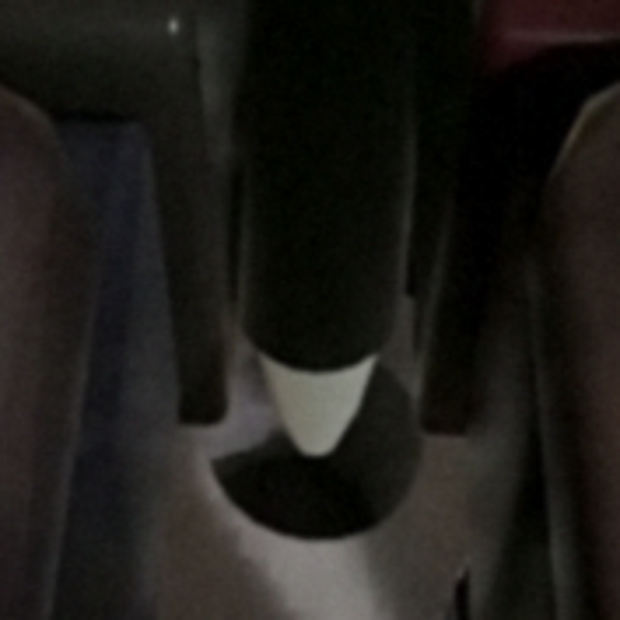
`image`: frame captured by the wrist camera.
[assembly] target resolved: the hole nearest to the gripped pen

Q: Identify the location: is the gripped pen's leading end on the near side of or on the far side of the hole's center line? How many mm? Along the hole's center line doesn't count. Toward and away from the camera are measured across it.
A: near side, 0.3 mm
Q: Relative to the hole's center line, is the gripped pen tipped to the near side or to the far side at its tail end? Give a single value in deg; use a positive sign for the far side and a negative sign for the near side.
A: +4.0
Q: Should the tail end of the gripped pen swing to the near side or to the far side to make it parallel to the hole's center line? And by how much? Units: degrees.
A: near side, 4.0°
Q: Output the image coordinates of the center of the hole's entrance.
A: (315, 436)
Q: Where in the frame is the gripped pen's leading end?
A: (315, 434)
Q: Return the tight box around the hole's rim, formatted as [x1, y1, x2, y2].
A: [205, 339, 423, 541]
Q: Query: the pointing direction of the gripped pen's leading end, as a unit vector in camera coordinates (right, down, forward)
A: [-0.03, 0.60, 0.80]
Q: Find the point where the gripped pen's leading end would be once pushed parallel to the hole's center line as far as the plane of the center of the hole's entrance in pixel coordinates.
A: (313, 440)
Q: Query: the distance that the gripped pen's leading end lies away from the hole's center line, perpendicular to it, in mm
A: 0.3 mm
